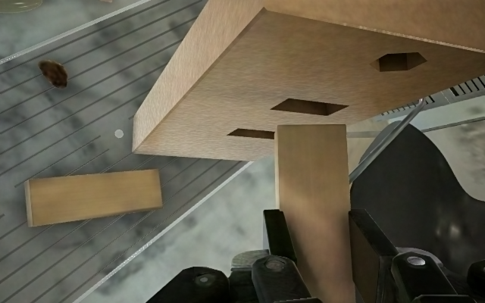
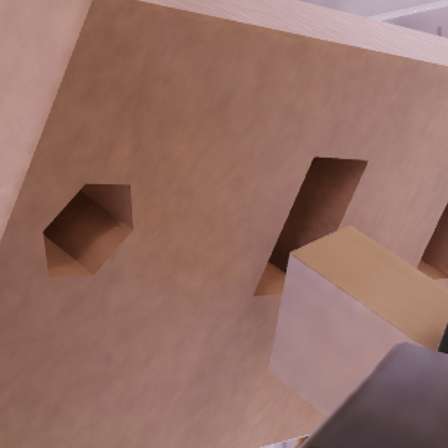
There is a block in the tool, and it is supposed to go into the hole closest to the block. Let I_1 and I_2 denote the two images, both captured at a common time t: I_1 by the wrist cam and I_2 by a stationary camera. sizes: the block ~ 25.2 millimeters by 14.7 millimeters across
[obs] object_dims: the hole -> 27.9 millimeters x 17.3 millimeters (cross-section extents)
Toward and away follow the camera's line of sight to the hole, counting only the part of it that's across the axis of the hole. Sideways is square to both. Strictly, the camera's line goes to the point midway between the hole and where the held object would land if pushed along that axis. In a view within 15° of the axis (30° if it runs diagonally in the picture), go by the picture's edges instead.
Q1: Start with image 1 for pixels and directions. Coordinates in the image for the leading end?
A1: (308, 129)

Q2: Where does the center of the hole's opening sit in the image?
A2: (309, 107)

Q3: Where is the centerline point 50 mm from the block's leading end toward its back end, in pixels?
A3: (313, 264)

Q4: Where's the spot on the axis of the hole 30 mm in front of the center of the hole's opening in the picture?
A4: (311, 179)

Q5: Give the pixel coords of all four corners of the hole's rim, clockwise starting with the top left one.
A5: (269, 109), (288, 98), (349, 105), (327, 115)

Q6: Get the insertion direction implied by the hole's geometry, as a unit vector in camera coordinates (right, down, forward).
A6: [0.00, -0.98, 0.18]

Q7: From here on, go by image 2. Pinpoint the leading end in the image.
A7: (308, 297)

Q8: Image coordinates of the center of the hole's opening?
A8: (311, 227)

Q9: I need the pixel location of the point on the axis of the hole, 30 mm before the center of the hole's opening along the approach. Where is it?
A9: (437, 312)

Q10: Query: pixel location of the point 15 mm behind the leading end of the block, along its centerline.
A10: (372, 344)

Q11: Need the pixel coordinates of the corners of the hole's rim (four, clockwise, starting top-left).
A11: (314, 156), (368, 160), (309, 291), (252, 296)

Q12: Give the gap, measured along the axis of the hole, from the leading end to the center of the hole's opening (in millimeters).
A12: 12 mm

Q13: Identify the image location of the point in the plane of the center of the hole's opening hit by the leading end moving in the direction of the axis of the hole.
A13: (258, 262)

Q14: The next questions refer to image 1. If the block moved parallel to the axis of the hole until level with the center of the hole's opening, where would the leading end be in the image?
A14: (307, 98)

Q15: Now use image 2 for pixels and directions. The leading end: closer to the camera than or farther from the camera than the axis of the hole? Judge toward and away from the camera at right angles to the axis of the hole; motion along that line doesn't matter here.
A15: closer

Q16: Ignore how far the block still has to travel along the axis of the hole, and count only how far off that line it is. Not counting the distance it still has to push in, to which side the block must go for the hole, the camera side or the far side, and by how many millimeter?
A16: To the far side, 8 mm.

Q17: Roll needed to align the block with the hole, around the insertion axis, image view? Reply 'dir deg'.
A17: cw 20
